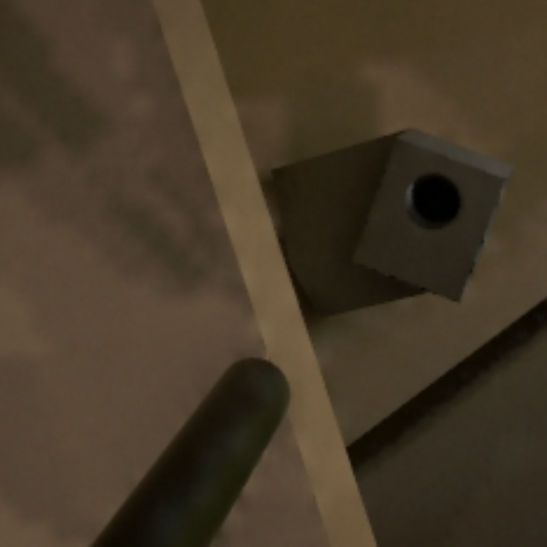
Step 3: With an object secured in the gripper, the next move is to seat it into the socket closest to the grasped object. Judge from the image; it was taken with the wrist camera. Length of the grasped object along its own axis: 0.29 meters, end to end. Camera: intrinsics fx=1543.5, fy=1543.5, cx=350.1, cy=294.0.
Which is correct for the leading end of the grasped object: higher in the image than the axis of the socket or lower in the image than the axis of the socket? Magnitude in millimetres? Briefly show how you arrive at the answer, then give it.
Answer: Leading end at [254, 393], socket at [432, 201]
Gap along the axis ≈ 178.3 mm
Pushed straight in, it lands at [424, 212]
Its miss has a component of 10.5 px toward the bottom of the picture
Scale that way ≈ 4.07 px/mm
Offset = 10.5 / 4.07 = 2.6 mm
Answer: 2.6 mm lower

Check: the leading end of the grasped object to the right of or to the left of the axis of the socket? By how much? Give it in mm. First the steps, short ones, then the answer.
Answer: Leading end at [254, 393], socket at [432, 201]
Gap along the axis ≈ 178.3 mm
Pushed straight in, it lands at [424, 212]
Its miss has a component of 7.4 px to the left
Scale that way ≈ 4.08 px/mm
Offset = 7.4 / 4.08 = 1.8 mm
Answer: 1.8 mm left

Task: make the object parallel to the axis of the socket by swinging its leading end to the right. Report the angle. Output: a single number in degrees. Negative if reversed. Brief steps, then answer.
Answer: Leading end at [254, 393]
30 mm back along its center line: [205, 465]
If it were straight, that would be at [192, 459]
The difference has a component of 12.9 px to the right
At about 8.55 px/mm, that's 12.9 / 8.55 = 1.5 mm
Its back end leans asin(1.5 / 30) = 3° that way, so its leading end points to the left
Answer: 3

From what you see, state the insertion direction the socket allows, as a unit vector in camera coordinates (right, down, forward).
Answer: [0.17, -0.19, 0.97]
